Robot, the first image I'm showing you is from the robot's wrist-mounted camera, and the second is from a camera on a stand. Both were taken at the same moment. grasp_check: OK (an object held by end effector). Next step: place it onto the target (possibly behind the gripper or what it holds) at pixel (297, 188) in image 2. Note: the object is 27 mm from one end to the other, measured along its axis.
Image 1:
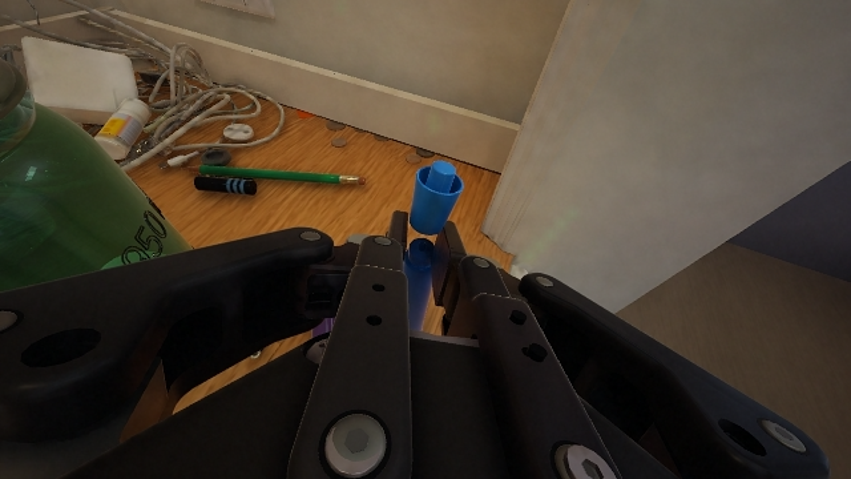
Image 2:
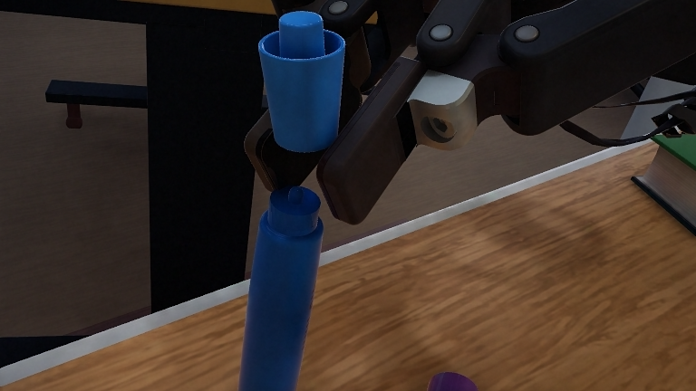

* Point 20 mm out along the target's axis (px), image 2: (308, 114)

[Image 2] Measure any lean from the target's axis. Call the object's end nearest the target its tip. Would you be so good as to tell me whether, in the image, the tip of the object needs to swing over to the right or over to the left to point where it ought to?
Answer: It needs to swing 9.5° over to the left.

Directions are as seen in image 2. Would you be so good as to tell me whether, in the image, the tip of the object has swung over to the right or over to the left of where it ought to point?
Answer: It has swung 9.5° over to the right.
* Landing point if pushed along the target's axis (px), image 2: (298, 187)
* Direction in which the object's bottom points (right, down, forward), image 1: [-0.23, 0.68, 0.69]
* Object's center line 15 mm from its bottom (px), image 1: (435, 194)
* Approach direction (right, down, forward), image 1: [-0.10, 0.62, 0.78]

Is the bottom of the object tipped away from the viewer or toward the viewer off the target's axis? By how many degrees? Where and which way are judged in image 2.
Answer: 1.2 degrees away
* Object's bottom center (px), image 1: (425, 223)
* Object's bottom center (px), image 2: (306, 136)

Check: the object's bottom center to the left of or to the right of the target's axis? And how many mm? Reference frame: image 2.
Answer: 0 mm
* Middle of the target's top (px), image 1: (422, 243)
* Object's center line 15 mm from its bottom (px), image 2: (303, 74)
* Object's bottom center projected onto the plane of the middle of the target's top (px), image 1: (422, 244)
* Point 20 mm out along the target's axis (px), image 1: (427, 213)
